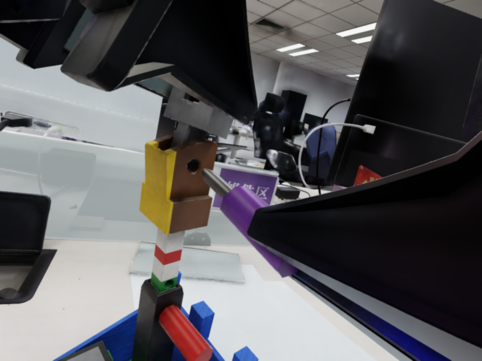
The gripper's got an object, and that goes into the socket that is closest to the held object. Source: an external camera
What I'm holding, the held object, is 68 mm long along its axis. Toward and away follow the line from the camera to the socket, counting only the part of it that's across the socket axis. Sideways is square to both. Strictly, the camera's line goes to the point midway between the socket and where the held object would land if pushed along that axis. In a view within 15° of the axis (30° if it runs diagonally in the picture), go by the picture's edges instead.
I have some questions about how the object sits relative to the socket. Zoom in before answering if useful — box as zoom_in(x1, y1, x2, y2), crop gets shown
zoom_in(170, 120, 270, 220)
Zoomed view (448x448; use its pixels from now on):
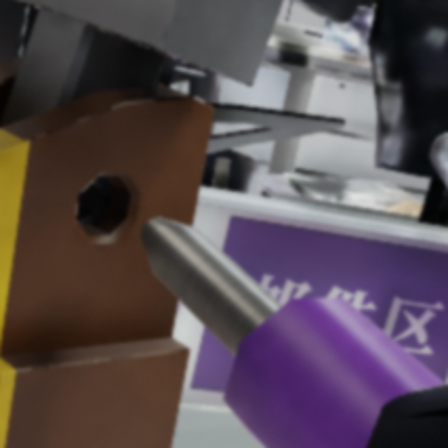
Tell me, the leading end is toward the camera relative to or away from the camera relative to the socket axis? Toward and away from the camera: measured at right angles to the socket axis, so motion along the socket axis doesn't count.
Toward
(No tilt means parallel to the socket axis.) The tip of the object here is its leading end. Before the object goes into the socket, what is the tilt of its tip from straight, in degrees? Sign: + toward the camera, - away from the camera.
-4.5°
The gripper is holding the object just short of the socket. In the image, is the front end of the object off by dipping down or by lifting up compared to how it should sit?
up
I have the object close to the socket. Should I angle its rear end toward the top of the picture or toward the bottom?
Top
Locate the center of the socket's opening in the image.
(107, 208)
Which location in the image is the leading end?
(154, 231)
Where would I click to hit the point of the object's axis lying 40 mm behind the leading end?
(353, 421)
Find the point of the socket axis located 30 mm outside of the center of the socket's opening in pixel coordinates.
(271, 295)
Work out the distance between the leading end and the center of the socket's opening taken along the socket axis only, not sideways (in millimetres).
10.1 mm
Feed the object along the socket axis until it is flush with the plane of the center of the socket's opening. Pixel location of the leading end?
(104, 204)
